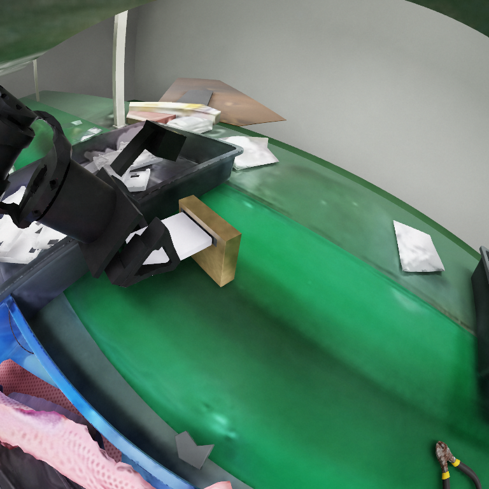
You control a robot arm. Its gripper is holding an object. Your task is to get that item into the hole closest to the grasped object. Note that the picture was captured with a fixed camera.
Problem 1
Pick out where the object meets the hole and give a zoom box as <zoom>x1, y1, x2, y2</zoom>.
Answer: <zoom>150, 190, 250, 290</zoom>
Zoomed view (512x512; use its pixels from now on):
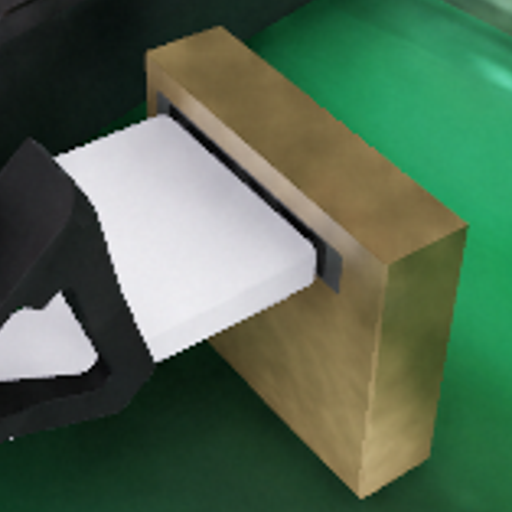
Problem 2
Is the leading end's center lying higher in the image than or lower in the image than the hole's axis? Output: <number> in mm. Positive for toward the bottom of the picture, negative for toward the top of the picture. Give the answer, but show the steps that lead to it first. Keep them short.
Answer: Leading end at (238, 191), hole at (241, 185)
Gap along the axis ≈ 0.7 mm
Pushed straight in, it lands at (240, 190)
Its miss has a component of 4.2 px toward the bottom of the picture
Scale that way ≈ 3.98 px/mm
Offset = 4.2 / 3.98 = 1.1 mm
Answer: 1.1
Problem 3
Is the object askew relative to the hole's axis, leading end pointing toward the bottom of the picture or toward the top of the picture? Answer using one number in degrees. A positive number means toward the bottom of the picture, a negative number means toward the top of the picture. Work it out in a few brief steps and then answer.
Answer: Leading end at (238, 191)
30 mm back along its center line: (137, 237)
If it were straight, that would be at (136, 235)
The difference has a component of 1.5 px toward the bottom of the picture
At about 4.16 px/mm, that's 1.5 / 4.16 = 0.4 mm
Its rear end leans asin(0.4 / 30) = 1° that way, so its leading end points toward the top of the picture
Answer: -1
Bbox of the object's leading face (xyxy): [167, 112, 319, 278]
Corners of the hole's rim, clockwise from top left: (168, 102), (326, 244), (323, 278), (169, 134)
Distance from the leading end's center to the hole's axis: 1.9 mm
